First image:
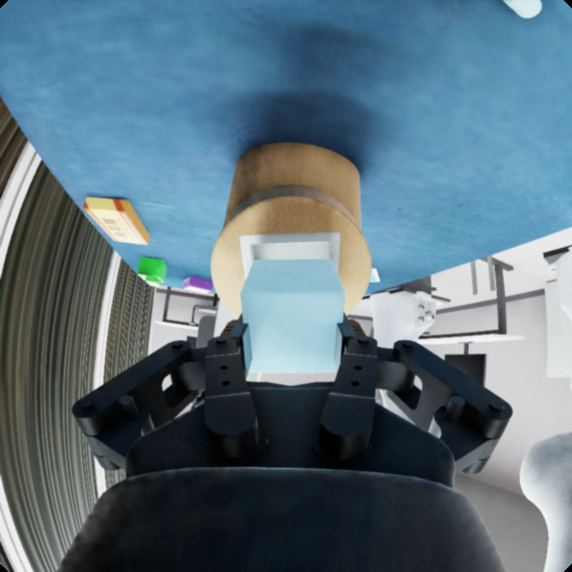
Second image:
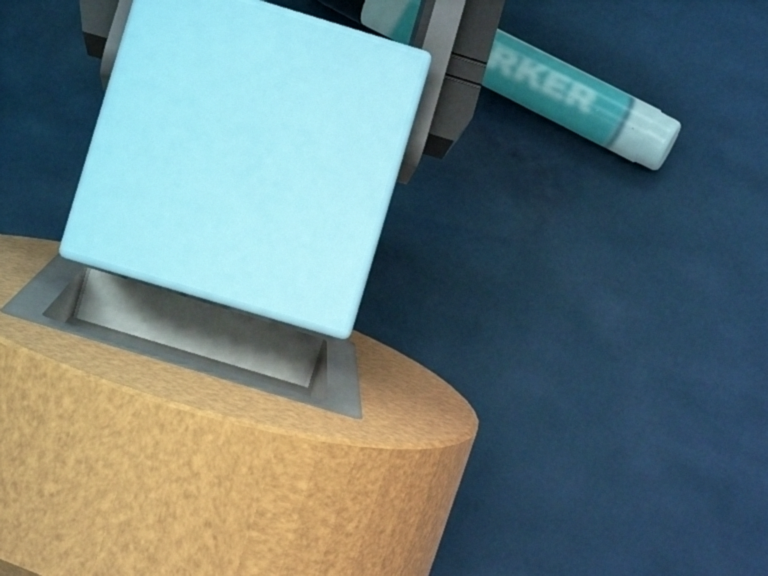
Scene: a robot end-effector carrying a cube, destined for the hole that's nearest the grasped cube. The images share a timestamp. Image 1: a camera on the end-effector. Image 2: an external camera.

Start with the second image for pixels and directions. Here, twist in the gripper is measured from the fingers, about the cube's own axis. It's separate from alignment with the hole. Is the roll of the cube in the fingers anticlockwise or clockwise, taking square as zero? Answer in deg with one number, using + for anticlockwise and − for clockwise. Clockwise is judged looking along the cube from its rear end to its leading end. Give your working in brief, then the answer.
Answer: Across its leading end, its midline runs from (75,258) to (343,336)
Square in the fingers, that would run from (75,258) to (343,336)
So it's rolled about 0°
Answer: 0
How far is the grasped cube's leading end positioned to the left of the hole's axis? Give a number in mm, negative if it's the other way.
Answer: -0.6
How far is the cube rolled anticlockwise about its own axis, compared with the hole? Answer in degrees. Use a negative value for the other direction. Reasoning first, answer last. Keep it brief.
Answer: Across its leading end, its midline runs from (75,258) to (343,336)
Matched to the hole, that would run from (74,258) to (342,336)
So it's rolled about 1° clockwise
Answer: -1
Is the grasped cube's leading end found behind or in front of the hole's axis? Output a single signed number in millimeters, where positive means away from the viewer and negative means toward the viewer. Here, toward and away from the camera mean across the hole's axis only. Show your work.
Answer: The second image: leading end at (209,297), hole at (196,328)
The first image: leading end at (293,294), hole at (291,276)
Let g be the gap along the axis, d the offset away from the second image's camera, and s the offset to the right in the second image
s ≈ 0.6 mm
In the second image it looks 6.0 mm out along the axis: 0.98 g + 0.21 d = 6.0
In the first image it looks 11.8 mm out along the axis: 0.53 g - 0.85 d - 0.02 s = 11.8
Solving: g = 8.0 mm, d = -8.9 mm
Answer: -8.9
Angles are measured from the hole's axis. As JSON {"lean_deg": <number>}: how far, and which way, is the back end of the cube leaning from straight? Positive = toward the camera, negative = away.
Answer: {"lean_deg": -10}
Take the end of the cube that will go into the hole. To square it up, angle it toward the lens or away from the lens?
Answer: Away from the lens
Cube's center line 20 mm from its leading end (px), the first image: (293,308)
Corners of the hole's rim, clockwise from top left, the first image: (249,244), (330,241), (327,305), (257,307)
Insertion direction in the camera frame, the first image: [0.01, -0.56, 0.83]
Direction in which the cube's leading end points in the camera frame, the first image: [0.02, -0.40, 0.91]
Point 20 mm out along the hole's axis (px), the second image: (227,227)
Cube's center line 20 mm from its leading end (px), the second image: (241,191)
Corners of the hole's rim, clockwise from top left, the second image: (84,266), (326,339), (327,401), (40,315)
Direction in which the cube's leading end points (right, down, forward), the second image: [-0.28, 0.96, -0.02]
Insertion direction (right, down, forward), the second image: [-0.30, 0.94, 0.16]
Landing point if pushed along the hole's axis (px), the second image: (196,339)
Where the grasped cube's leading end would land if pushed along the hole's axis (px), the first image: (292,287)
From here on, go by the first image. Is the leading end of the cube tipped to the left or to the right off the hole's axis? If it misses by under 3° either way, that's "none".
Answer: none
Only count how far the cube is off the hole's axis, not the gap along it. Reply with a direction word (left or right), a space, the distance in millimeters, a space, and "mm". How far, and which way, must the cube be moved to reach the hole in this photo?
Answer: left 0.8 mm
